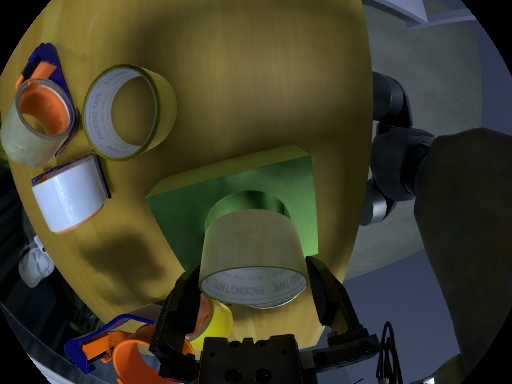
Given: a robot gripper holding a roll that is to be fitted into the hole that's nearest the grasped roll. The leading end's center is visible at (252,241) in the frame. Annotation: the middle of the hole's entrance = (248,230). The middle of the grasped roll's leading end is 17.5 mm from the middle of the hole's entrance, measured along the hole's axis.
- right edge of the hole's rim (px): (291,223)
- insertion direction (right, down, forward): [-0.12, -0.41, 0.90]
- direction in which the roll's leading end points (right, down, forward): [-0.05, -0.64, 0.76]
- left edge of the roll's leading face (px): (206,243)
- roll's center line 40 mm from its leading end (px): (253,284)
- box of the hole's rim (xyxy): [204, 190, 291, 261]
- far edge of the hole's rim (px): (253,261)
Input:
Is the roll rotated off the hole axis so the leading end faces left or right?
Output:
right
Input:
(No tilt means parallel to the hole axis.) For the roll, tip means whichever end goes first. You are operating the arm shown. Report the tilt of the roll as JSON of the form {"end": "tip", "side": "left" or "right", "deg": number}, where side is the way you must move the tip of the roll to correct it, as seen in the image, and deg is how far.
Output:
{"end": "tip", "side": "left", "deg": 5}
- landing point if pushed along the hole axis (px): (250,229)
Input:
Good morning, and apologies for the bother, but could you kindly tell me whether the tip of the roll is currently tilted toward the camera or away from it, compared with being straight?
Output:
Toward
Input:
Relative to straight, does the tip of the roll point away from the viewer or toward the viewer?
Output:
toward
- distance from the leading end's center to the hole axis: 1.6 mm
